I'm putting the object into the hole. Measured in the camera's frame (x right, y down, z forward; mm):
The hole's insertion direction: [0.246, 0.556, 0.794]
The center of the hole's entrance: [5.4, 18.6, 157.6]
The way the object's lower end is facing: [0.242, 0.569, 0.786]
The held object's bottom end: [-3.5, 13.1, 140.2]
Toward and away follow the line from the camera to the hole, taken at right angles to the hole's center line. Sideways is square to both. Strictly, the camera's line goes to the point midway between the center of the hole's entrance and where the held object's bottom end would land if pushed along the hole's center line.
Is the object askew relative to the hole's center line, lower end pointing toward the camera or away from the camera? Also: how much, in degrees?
Toward, 0.7°
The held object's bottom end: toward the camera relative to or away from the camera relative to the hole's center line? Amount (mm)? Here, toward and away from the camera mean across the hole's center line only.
Toward, 3.3 mm
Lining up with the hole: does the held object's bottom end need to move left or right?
Right
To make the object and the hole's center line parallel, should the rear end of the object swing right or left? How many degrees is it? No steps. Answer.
Left, 0.5°
